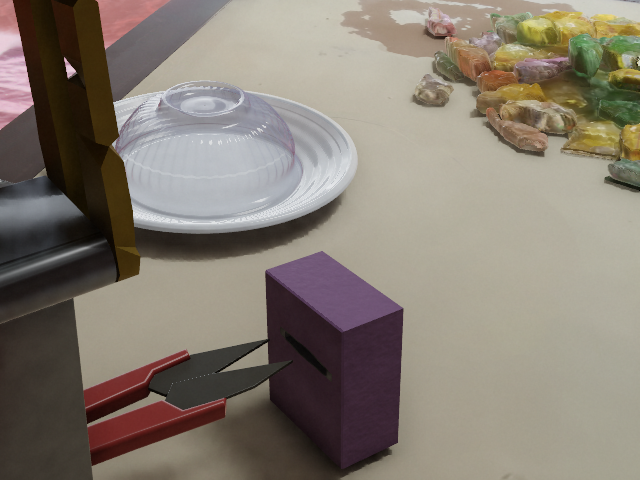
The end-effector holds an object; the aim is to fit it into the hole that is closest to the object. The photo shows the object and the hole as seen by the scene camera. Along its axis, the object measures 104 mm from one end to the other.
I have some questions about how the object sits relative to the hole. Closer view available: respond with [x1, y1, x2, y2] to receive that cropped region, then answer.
[80, 120, 440, 480]
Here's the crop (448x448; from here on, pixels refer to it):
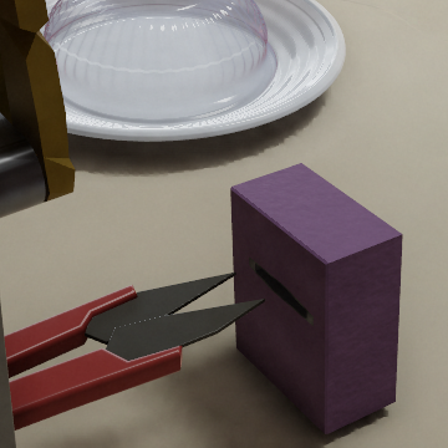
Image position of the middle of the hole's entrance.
(280, 290)
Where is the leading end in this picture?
(250, 286)
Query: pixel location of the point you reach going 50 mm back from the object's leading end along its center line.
(34, 368)
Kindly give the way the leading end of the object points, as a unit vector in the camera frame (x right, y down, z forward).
[0.83, -0.27, 0.48]
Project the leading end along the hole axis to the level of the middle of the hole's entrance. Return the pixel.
(281, 274)
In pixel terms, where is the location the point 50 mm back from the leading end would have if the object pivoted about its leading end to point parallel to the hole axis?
(35, 369)
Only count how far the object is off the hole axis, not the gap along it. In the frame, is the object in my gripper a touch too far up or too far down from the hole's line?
up
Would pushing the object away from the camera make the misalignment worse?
No
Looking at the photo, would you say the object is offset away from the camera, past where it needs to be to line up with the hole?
No
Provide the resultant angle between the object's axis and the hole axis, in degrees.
1°
